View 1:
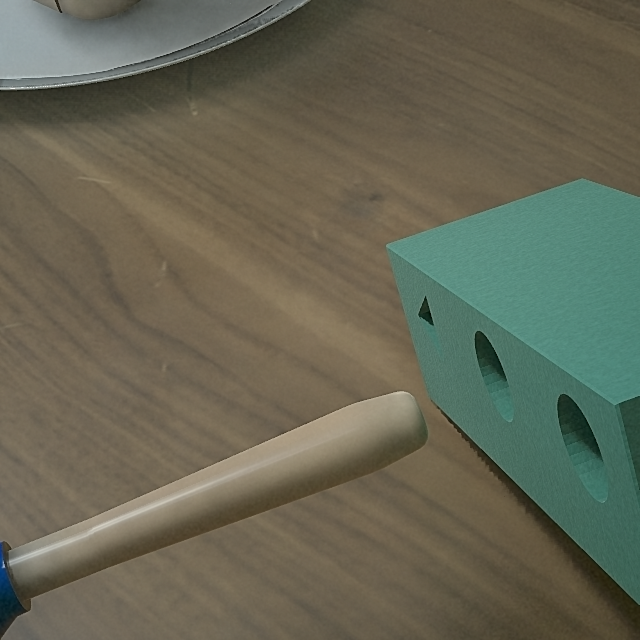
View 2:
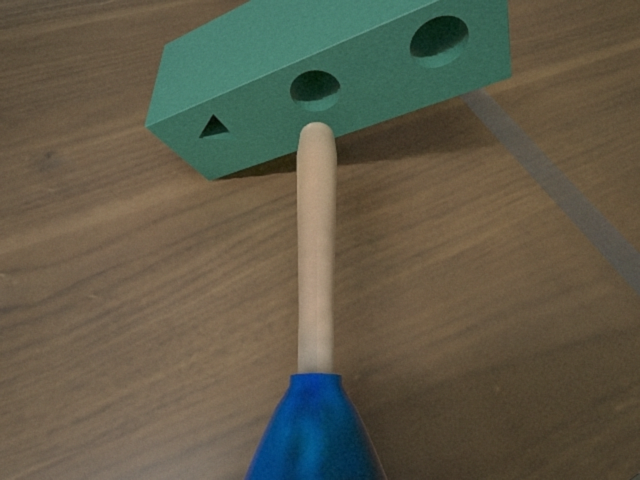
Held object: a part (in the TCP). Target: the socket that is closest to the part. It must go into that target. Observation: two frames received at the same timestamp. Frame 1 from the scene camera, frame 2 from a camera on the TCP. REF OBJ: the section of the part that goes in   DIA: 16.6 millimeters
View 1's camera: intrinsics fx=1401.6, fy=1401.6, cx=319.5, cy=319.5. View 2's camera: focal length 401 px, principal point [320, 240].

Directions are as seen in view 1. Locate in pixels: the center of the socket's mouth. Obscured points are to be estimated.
[493, 376]

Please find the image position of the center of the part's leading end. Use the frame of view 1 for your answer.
[421, 414]

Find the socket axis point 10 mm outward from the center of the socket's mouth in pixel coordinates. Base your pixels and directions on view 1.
[453, 390]

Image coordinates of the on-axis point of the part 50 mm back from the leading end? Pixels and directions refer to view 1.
[221, 495]

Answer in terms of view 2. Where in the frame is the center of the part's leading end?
[317, 129]

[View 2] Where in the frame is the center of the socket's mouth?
[315, 91]

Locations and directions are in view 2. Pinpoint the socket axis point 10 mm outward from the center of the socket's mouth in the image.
[315, 108]

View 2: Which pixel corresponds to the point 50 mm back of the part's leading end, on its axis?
[316, 236]

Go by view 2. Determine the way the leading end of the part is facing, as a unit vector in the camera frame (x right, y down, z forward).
[0.00, -0.91, 0.40]

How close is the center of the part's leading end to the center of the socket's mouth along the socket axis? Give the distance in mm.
18.7 mm

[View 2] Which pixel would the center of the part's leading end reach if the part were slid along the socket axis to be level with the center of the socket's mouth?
[316, 98]

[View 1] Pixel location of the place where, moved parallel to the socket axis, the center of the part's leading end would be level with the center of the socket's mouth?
[495, 388]

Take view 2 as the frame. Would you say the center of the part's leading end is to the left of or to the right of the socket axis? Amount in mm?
right, 0.2 mm

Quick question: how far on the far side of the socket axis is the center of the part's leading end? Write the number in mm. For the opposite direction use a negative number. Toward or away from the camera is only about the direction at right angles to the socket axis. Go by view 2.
+3.9

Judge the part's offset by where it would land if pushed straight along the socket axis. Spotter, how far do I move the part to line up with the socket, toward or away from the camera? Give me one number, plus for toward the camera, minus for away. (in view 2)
+3.9 mm

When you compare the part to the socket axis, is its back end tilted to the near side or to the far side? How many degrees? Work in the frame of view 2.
far side, 4.9°

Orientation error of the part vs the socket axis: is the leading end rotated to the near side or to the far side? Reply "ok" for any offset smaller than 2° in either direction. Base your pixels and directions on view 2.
near side
